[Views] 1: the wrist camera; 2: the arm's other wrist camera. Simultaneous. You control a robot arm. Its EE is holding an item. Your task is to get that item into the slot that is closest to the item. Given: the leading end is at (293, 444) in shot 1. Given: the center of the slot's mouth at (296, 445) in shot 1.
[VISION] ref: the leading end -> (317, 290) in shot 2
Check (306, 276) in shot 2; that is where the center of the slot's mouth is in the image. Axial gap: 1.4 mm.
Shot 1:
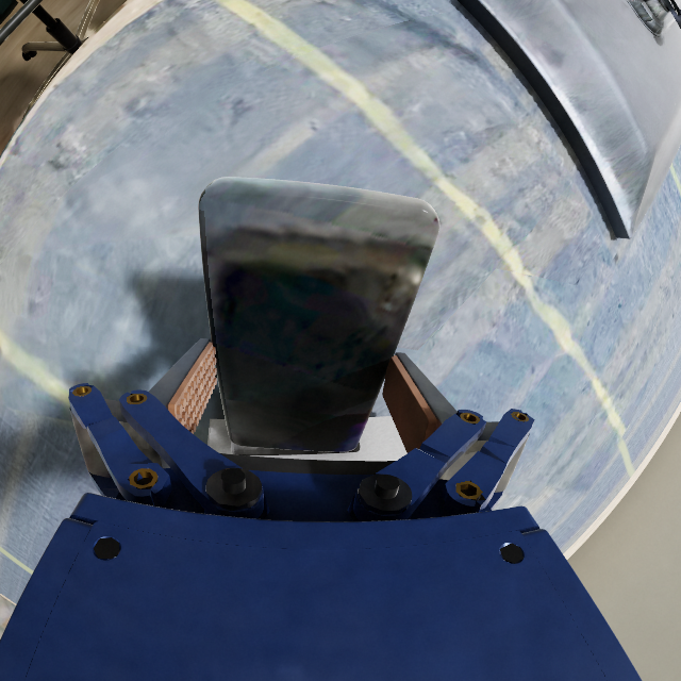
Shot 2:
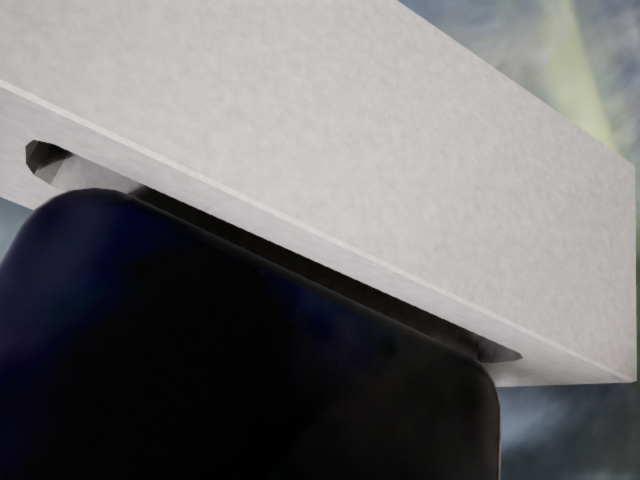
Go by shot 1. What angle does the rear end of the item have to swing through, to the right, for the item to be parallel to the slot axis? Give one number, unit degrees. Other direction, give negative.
0
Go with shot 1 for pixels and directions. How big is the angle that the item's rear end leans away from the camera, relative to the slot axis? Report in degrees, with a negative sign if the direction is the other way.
-5
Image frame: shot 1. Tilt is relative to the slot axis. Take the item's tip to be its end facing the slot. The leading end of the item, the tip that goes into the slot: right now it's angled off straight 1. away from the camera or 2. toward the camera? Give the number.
1
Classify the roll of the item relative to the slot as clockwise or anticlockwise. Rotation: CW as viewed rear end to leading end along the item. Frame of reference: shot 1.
Clockwise
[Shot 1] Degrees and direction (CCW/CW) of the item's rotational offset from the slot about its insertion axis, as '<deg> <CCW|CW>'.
6 CW
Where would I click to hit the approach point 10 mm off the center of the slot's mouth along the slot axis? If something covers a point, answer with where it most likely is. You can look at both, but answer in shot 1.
(297, 436)
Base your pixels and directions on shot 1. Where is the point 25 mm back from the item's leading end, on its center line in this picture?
(295, 424)
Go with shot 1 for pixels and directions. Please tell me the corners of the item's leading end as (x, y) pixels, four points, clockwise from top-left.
(237, 434), (348, 441), (349, 453), (236, 446)
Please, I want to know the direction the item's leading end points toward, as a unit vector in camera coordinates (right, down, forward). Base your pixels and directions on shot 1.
[-0.15, 0.70, 0.70]
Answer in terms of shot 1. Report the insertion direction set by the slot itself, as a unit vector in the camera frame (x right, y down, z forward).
[-0.16, 0.76, 0.63]
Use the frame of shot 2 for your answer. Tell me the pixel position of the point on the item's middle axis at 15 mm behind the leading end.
(295, 389)
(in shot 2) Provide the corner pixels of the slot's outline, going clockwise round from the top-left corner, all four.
(24, 131), (533, 359), (476, 364), (26, 175)
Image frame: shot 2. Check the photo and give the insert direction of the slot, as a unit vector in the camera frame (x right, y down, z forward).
[0.24, -0.88, 0.41]
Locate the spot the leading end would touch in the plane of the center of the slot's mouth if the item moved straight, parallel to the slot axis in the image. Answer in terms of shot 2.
(319, 281)
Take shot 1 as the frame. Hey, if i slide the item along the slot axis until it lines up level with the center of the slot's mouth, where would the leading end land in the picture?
(292, 446)
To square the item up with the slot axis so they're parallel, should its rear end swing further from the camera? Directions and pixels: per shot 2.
Yes
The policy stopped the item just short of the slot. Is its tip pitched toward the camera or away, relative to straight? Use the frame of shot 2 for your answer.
Its tip is pitched away from the camera.
